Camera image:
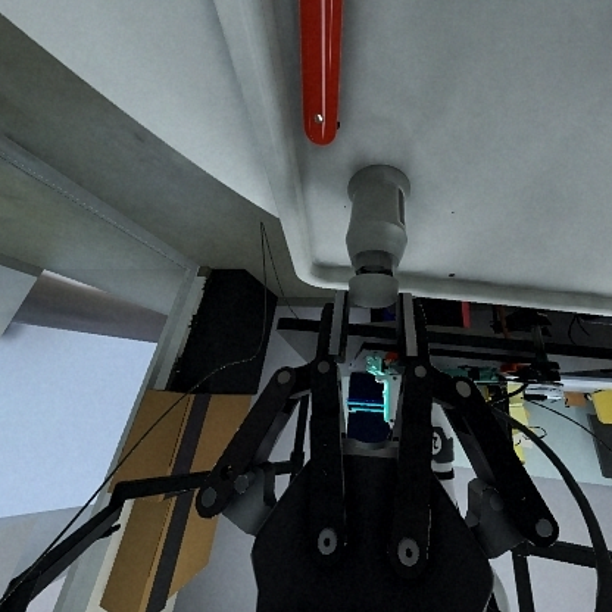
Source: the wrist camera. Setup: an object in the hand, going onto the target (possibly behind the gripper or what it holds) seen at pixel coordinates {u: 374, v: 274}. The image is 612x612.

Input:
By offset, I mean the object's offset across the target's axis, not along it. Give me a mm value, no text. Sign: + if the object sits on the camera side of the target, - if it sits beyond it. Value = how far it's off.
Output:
3.2
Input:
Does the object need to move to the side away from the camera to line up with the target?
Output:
Yes
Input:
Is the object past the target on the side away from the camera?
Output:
No
